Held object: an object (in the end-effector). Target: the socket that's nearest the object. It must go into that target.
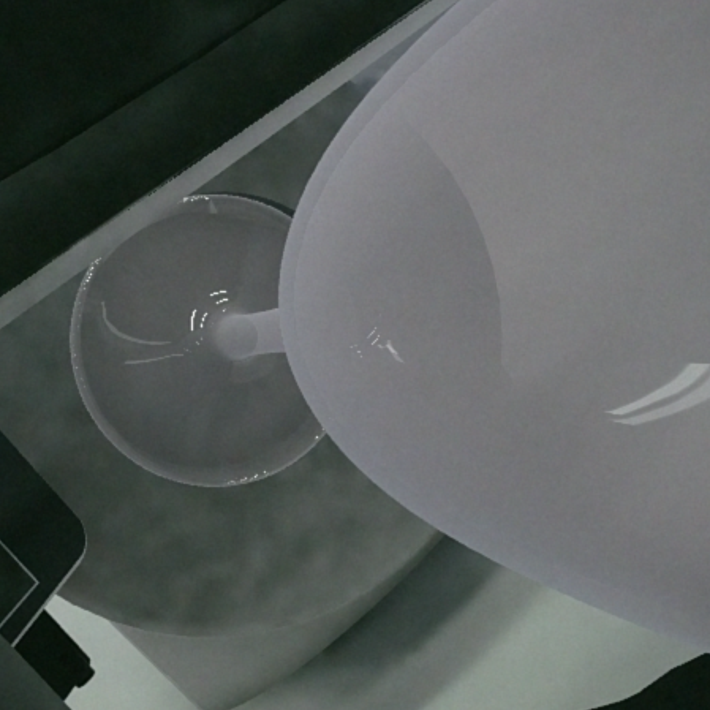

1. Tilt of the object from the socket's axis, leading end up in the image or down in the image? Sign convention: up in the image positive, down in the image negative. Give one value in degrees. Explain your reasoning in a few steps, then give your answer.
Leading end at (218, 339)
50 mm back along its center line: (276, 330)
If it were straight, that would be at (258, 334)
The difference has a component of 4.0 px up in the image
At about 5.17 px/mm, that's 4.0 / 5.17 = 0.8 mm
Its back end leans asin(0.8 / 50) = 1° that way, so its leading end points down in the image
=> -1

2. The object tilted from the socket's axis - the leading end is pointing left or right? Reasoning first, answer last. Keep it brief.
Leading end at (218, 339)
50 mm back along its center line: (276, 330)
If it were straight, that would be at (258, 334)
The difference has a component of 18.1 px right
At about 5.07 px/mm, that's 18.1 / 5.07 = 3.6 mm
Its back end leans asin(3.6 / 50) = 4° that way, so its leading end points left
=> left

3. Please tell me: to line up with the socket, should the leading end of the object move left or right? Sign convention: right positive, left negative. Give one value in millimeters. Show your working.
Leading end at (218, 339), socket at (229, 336)
Gap along the axis ≈ 3.4 mm
Pushed straight in, it lands at (216, 340)
Its miss has a component of 13.6 px left
Scale that way ≈ 4.03 px/mm
Offset = 13.6 / 4.03 = 3.4 mm
=> 3.4

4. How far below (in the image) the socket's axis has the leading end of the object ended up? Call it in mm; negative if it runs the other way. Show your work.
Leading end at (218, 339), socket at (229, 336)
Gap along the axis ≈ 3.4 mm
Pushed straight in, it lands at (216, 340)
Its miss has a component of 4.1 px down in the image
Scale that way ≈ 4.06 px/mm
Offset = 4.1 / 4.06 = 1.0 mm
=> 1.0
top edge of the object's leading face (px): (218, 196)
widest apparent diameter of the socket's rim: 290 px
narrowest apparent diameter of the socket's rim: 285 px
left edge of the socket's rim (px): (80, 335)
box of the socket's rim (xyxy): [80, 191, 367, 481]
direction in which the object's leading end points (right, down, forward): [-0.32, 0.05, 0.95]
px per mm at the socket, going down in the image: 4.0
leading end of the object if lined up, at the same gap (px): (232, 335)
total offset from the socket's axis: 3.5 mm
